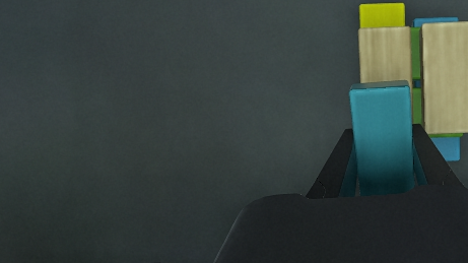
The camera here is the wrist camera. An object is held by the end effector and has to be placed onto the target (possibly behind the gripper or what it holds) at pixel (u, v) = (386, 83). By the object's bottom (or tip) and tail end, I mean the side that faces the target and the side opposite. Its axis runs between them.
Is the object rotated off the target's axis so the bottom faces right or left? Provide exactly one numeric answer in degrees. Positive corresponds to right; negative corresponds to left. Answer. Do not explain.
+1
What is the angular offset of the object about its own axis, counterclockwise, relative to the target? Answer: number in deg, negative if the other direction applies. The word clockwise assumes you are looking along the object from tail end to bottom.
+2
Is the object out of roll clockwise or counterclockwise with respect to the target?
Counterclockwise
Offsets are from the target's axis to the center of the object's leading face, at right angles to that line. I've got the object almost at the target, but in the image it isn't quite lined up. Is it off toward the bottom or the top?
bottom
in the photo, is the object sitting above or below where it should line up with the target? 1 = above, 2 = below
2
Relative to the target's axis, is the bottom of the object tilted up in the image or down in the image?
Up
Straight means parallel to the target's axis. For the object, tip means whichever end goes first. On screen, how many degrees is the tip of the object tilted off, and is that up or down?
14°, up
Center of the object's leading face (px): (384, 138)
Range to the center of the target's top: 19.2 cm
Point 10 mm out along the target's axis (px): (386, 81)
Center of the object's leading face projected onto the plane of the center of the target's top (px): (384, 136)
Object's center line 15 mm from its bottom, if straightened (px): (384, 140)
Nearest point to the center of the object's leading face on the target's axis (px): (386, 81)
